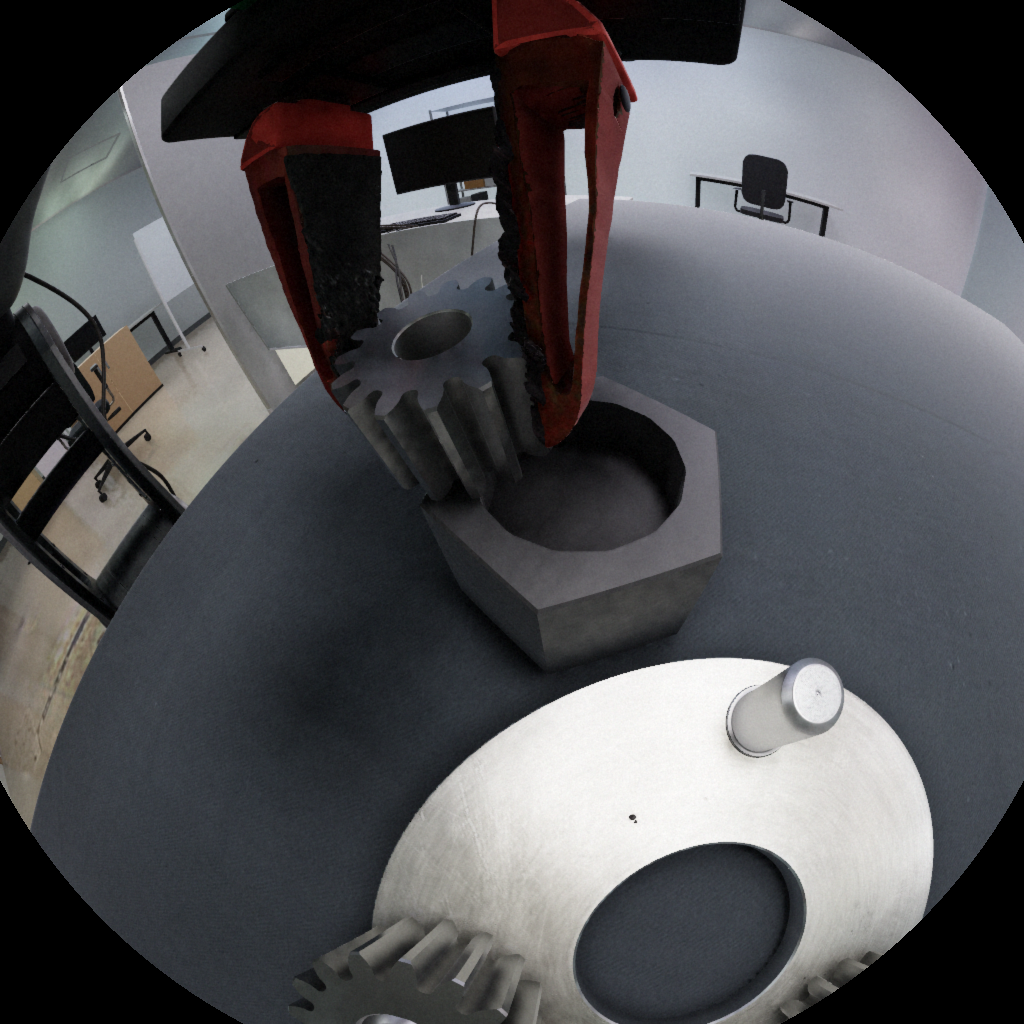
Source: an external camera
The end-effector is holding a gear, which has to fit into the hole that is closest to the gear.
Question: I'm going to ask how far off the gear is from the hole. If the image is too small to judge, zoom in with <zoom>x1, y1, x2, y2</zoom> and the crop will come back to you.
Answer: <zoom>170, 50, 760, 640</zoom>
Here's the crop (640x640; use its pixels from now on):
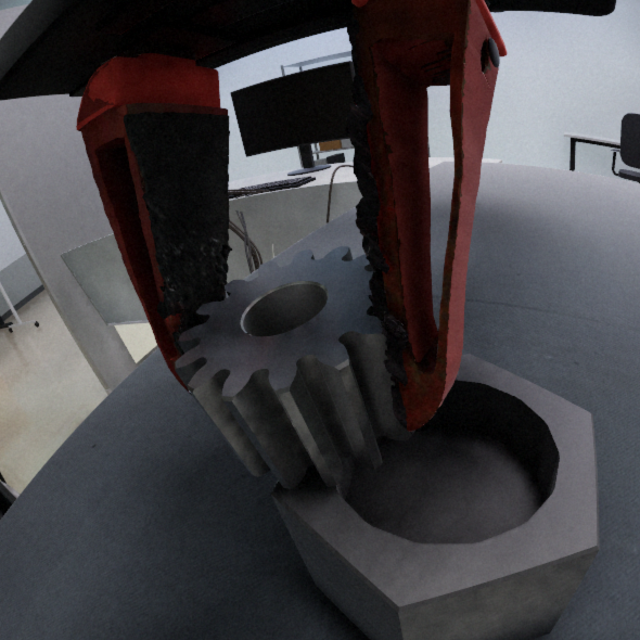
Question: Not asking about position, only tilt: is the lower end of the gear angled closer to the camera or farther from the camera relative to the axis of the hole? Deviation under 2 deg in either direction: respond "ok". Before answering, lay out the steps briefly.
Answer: Lower end at [324, 403]
20 mm back along its center line: [293, 330]
If it were straight, that would be at [303, 319]
The difference has a component of 7.2 px closer to the camera
At about 2.52 px/mm, that's 7.2 / 2.52 = 2.9 mm
Its rear end leans asin(2.9 / 20) = 8° that way, so its lower end points farther from the camera
Final answer: farther
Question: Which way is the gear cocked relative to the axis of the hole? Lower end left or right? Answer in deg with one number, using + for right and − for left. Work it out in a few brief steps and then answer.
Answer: Lower end at [324, 403]
20 mm back along its center line: [293, 330]
If it were straight, that would be at [303, 319]
The difference has a component of 9.6 px left
At about 5.53 px/mm, that's 9.6 / 5.53 = 1.7 mm
Its rear end leans asin(1.7 / 20) = 5° that way, so its lower end points right
Final answer: 5
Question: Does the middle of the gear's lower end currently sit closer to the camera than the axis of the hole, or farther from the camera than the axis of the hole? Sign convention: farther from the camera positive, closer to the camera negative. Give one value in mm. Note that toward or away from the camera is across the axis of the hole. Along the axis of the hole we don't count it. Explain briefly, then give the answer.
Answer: Lower end at [324, 403], hole at [445, 446]
Gap along the axis ≈ 4.0 mm
Pushed straight in, it lands at [328, 417]
Its miss has a component of 45.6 px farther from the camera
Scale that way ≈ 3.3 px/mm
Offset = 45.6 / 3.3 = 13.8 mm
Final answer: 13.8
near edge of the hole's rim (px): [470, 543]
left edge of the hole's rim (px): [330, 463]
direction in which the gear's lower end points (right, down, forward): [0.20, 0.49, 0.85]
